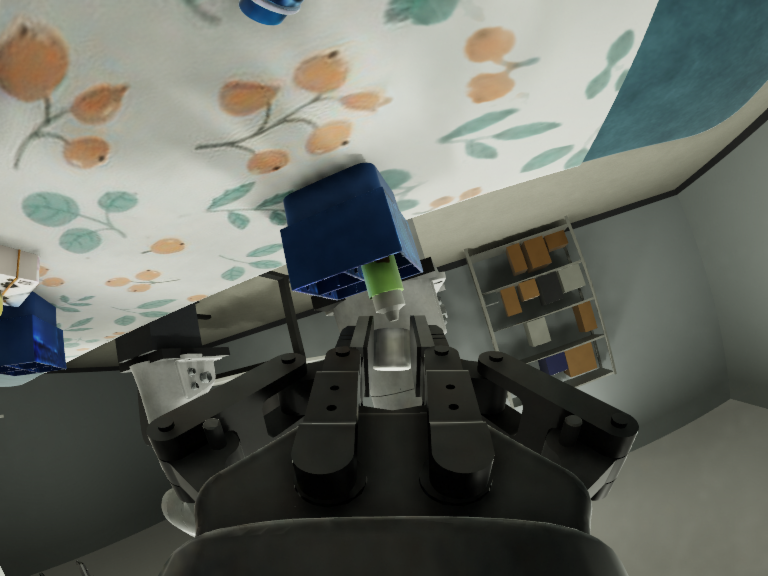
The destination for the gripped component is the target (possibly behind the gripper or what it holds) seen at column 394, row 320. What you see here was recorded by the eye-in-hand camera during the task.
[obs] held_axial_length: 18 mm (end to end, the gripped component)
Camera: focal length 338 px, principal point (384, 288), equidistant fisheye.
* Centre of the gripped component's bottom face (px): (391, 331)
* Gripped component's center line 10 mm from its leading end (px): (391, 351)
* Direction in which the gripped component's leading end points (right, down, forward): [0.00, -0.95, 0.32]
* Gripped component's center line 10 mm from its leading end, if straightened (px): (397, 351)
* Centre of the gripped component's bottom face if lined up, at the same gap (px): (396, 330)
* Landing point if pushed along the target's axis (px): (388, 321)
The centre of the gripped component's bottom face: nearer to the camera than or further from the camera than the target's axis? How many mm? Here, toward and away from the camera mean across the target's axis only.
Can't tell exactly from this view: somewhere between 14.0 mm nearer and 10.0 mm further. I'd look again from closer, or from another side.
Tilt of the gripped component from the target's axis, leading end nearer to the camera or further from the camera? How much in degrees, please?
8° further
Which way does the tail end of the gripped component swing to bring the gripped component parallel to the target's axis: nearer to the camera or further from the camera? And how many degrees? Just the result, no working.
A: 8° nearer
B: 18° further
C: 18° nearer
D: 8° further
D
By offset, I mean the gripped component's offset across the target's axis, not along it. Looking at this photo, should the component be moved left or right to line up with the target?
It should be moved right.
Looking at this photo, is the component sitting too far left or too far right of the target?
It's sitting too far left.
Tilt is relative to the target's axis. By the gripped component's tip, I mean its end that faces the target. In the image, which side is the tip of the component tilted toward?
Right
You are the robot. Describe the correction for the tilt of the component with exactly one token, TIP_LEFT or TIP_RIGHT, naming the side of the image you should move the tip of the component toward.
TIP_LEFT
